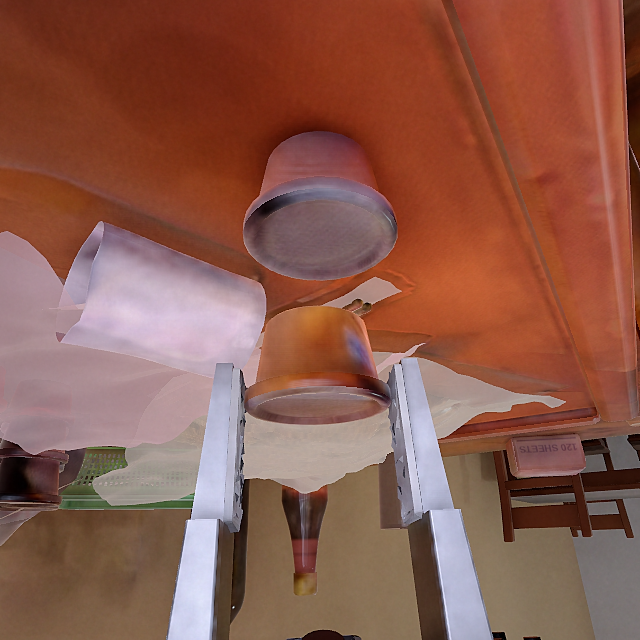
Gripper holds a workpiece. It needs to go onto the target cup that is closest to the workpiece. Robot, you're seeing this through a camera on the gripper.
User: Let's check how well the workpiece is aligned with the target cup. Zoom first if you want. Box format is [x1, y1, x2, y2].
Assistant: [130, 170, 470, 510]
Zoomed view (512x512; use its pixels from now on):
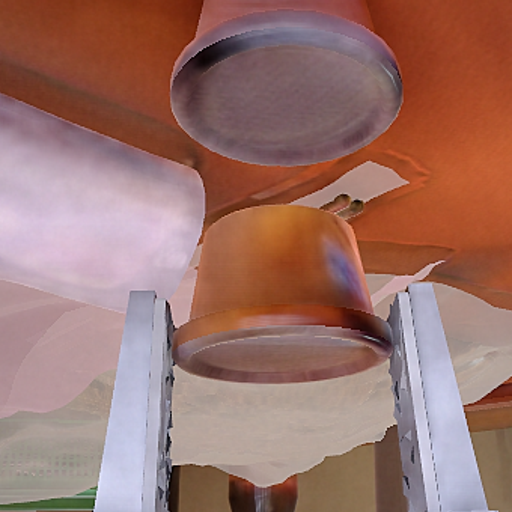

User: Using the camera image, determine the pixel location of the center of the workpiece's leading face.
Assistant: (278, 235)

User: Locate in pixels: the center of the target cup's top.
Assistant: (286, 110)

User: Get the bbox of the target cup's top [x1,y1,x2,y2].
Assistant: [170, 32, 403, 169]

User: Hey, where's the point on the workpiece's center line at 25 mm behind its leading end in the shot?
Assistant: (282, 357)

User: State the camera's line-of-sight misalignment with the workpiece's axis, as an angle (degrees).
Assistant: 66 degrees

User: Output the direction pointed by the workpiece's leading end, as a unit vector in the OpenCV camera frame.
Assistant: [-0.03, -0.91, 0.42]

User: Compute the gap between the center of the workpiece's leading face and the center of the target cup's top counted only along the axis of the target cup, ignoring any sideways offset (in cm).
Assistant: 1.29 cm

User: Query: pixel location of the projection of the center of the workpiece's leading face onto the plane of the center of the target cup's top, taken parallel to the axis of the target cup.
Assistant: (277, 179)

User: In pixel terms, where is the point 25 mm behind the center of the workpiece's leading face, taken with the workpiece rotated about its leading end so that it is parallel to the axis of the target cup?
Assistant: (281, 357)

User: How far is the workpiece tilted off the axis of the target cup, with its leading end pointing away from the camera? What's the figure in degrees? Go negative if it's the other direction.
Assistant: -1

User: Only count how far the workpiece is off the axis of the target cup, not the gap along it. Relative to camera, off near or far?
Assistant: Far

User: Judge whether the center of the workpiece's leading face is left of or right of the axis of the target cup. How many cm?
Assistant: left, 0.20 cm

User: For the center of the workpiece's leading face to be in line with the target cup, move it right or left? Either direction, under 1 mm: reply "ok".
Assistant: right
